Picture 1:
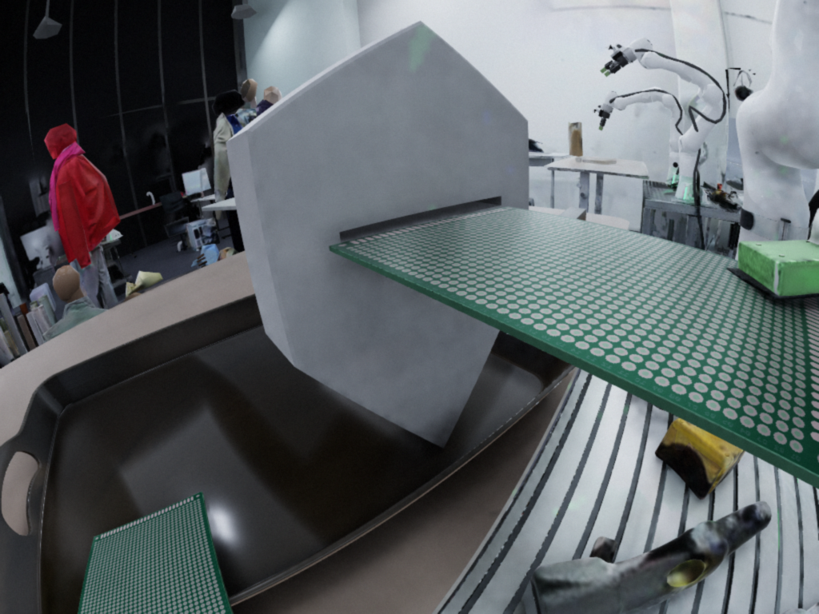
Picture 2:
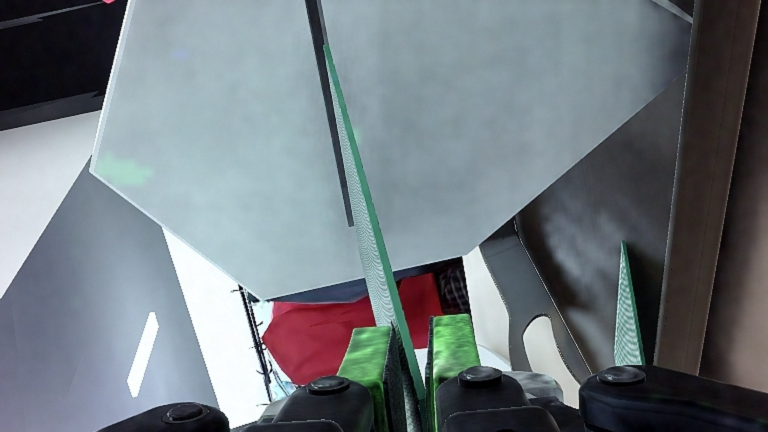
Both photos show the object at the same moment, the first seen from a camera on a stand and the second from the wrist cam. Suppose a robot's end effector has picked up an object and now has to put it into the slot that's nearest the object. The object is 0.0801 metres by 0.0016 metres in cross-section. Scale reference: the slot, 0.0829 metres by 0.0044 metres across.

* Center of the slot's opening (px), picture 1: [435, 214]
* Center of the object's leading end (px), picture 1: [434, 223]
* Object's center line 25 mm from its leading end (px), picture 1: [486, 234]
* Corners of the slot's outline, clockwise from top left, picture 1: [339, 232], [501, 195], [501, 205], [341, 245]
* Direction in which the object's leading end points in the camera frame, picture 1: [-0.57, -0.31, 0.76]
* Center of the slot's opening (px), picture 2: [335, 121]
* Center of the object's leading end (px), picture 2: [345, 160]
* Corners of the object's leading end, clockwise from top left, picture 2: [322, 45], [328, 44], [363, 252], [359, 253]
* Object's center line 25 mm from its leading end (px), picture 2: [358, 211]
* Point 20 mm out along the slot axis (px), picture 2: [345, 155]
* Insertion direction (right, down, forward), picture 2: [-0.19, -0.58, 0.79]
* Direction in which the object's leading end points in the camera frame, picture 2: [-0.18, -0.63, 0.75]
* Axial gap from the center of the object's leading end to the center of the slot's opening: 8.9 mm
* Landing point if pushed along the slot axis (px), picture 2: [341, 145]
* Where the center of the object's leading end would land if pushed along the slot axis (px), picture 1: [417, 220]

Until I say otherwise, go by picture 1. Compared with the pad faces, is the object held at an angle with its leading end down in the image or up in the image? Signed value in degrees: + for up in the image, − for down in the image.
10

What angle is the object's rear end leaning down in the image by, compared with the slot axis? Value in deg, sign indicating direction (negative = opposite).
1

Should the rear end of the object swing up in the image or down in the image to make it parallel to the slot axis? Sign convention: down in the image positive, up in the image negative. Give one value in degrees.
-1

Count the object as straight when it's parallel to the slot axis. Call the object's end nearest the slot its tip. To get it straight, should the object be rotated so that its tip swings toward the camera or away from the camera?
Toward the camera

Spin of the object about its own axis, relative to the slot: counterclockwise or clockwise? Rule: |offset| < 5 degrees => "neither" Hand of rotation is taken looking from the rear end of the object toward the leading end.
neither

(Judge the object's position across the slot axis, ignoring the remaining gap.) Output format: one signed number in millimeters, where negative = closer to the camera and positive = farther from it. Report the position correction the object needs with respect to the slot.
8.3

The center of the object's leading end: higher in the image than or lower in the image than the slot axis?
Lower

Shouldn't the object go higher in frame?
Yes

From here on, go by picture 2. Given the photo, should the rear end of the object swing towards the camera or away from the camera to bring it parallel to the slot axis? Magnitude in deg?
4 degrees towards

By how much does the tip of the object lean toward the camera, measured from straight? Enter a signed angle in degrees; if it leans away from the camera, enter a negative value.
4°
